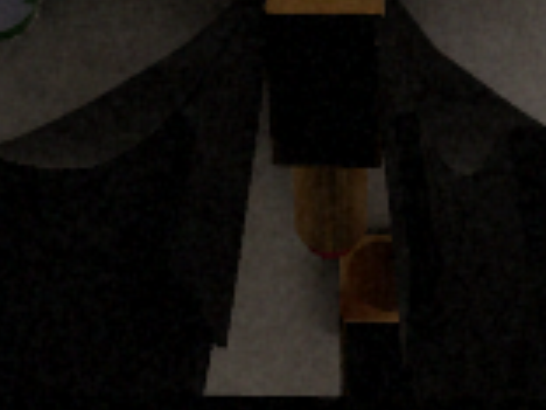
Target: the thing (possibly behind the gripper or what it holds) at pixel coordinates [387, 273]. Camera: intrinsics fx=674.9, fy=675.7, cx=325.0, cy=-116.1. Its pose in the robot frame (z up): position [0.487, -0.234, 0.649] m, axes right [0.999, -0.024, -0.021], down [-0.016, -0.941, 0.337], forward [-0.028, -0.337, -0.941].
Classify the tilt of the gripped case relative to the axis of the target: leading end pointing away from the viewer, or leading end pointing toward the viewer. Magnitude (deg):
Away, 0.7°
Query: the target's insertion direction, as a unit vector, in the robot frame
[0.00, -1.00, 0.00]
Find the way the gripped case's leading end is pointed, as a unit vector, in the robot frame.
[-0.01, -1.00, -0.01]
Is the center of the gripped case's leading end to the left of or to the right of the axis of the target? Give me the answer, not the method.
Left
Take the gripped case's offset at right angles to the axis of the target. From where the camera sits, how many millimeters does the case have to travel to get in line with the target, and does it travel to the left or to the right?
13.3 mm, to the right
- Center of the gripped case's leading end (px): (331, 237)
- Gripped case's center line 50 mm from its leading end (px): (327, 58)
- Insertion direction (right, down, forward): [0.02, 0.94, 0.34]
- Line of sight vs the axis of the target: 40.4°
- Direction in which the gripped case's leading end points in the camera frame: [0.02, 0.94, 0.35]
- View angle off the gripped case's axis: 42.0°
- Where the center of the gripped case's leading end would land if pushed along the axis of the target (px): (331, 268)
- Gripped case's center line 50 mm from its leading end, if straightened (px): (325, 57)
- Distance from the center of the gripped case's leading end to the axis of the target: 13.4 mm
